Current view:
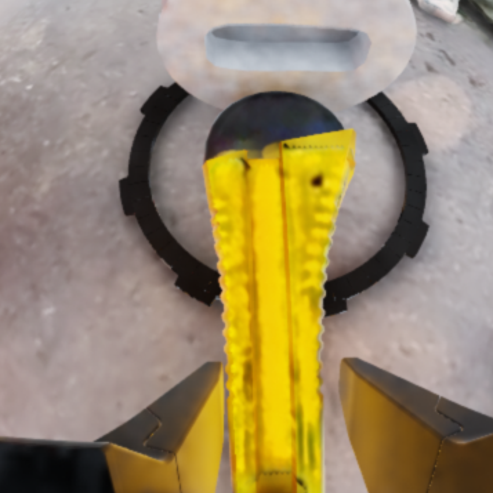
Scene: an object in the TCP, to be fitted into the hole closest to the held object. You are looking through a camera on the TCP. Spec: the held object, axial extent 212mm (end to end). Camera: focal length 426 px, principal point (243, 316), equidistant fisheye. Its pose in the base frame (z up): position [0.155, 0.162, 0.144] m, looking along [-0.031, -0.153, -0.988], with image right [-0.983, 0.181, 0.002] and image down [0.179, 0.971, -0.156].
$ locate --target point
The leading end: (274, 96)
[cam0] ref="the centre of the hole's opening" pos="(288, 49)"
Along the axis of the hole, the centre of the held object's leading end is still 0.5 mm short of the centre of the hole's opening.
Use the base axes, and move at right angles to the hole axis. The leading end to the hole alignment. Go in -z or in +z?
+z
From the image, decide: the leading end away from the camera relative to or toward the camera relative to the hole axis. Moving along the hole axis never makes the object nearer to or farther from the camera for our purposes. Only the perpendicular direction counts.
away
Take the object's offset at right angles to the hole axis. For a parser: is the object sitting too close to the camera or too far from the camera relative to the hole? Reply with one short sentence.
It is too far from the camera.
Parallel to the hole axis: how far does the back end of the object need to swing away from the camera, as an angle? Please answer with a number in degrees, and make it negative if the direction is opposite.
-3
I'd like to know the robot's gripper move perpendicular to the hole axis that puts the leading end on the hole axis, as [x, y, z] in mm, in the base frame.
[-2.1, 0.4, 20.9]
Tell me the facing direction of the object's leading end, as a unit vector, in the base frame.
[-0.15, -0.99, 0.05]
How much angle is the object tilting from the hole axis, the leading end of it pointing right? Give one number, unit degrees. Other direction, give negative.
-1
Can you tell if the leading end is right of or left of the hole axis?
left
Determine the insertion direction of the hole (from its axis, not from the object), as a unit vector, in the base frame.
[-0.17, -0.99, 0.00]
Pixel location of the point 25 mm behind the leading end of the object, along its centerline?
(279, 168)
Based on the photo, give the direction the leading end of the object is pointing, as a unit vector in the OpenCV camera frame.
[-0.03, -0.99, 0.11]
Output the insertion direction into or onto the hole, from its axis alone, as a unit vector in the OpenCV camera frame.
[-0.01, -0.99, 0.16]
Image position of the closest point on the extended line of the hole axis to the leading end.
(288, 50)
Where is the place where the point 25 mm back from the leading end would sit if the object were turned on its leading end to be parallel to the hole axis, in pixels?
(278, 166)
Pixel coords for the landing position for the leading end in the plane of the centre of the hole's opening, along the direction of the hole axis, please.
(274, 95)
